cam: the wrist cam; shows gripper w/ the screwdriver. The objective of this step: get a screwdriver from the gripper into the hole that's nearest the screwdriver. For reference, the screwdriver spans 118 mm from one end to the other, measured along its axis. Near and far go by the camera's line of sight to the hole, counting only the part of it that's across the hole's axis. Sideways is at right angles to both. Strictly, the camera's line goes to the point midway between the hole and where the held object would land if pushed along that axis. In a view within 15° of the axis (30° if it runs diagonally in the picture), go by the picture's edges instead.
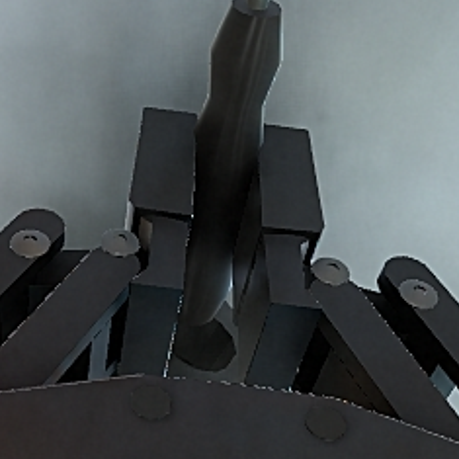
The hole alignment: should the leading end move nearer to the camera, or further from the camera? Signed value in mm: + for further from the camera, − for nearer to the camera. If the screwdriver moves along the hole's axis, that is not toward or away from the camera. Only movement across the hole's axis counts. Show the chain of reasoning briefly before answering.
Leading end at (189, 312), hole at (199, 339)
Gap along the axis ≈ 0.7 mm
Pushed straight in, it lands at (187, 315)
Its miss has a component of 14.1 px further from the camera
Scale that way ≈ 4.17 px/mm
Offset = 14.1 / 4.17 = 3.4 mm
Answer: -3.4

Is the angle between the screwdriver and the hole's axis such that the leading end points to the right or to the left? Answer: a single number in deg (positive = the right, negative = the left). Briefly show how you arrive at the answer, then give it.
Leading end at (189, 312)
30 mm back along its center line: (224, 152)
If it were straight, that would be at (279, 167)
The difference has a component of 54.1 px to the left
At about 7.47 px/mm, that's 54.1 / 7.47 = 7.2 mm
Its tail end leans asin(7.2 / 30) = 14° that way, so its leading end points to the right
Answer: 14
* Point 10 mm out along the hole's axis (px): (226, 297)
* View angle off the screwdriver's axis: 47 degrees
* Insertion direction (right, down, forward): [-0.36, 0.64, 0.68]
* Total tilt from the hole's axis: 15 degrees
